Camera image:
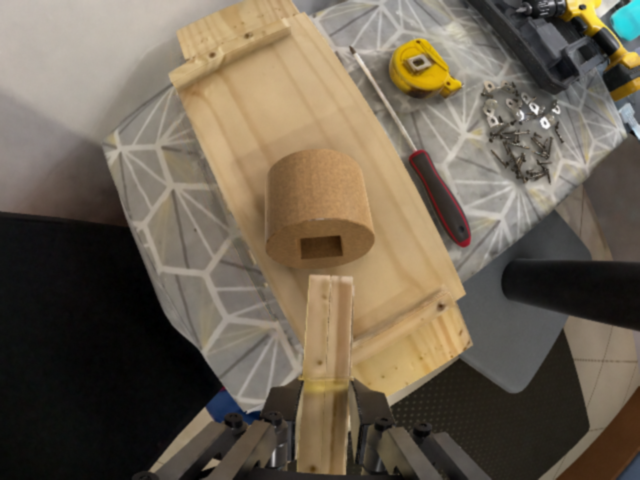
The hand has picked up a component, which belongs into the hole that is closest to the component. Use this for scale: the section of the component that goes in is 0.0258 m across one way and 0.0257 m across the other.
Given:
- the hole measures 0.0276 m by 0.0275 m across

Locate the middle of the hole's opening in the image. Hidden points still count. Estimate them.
(320, 248)
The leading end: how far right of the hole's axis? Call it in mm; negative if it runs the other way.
4.6
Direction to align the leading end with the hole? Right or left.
Left
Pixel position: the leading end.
(332, 282)
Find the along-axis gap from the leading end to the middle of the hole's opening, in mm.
20.3
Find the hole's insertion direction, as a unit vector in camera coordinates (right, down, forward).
[-0.09, -0.88, 0.46]
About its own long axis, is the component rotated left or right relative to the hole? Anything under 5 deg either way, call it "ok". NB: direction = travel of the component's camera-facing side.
ok
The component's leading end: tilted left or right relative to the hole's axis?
Right
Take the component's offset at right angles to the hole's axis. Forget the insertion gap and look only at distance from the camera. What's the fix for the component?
Move it toward the camera.
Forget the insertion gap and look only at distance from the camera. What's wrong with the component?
Too far from the camera.
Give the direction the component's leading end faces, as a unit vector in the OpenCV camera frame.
[0.06, -0.89, 0.46]
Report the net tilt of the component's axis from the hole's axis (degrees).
8
